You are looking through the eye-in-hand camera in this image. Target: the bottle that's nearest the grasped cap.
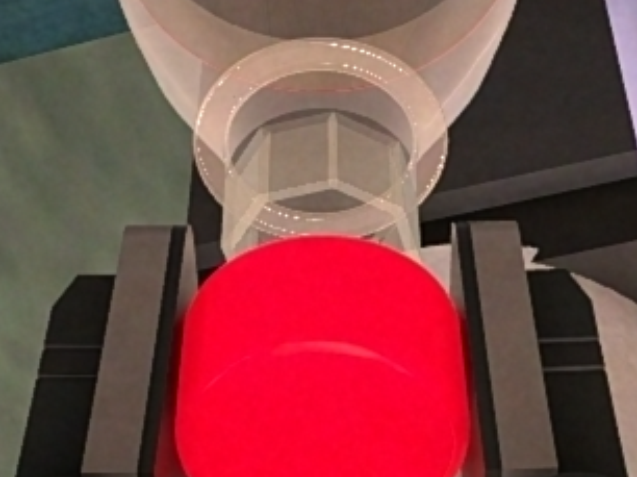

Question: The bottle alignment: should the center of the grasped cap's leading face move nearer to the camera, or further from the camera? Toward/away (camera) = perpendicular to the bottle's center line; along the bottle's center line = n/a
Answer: Further
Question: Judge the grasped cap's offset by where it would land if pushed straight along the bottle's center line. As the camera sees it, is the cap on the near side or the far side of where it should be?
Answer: the near side
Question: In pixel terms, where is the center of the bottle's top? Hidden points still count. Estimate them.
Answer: [321, 255]
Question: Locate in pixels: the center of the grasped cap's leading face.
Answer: [321, 331]
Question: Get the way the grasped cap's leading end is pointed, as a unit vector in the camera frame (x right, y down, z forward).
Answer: [-0.02, -0.66, 0.75]
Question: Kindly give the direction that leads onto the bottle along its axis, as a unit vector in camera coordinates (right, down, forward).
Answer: [-0.02, -0.66, 0.75]
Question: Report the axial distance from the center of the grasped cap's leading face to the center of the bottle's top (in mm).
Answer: 22.4
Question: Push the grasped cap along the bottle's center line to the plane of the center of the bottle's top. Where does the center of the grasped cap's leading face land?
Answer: [322, 196]
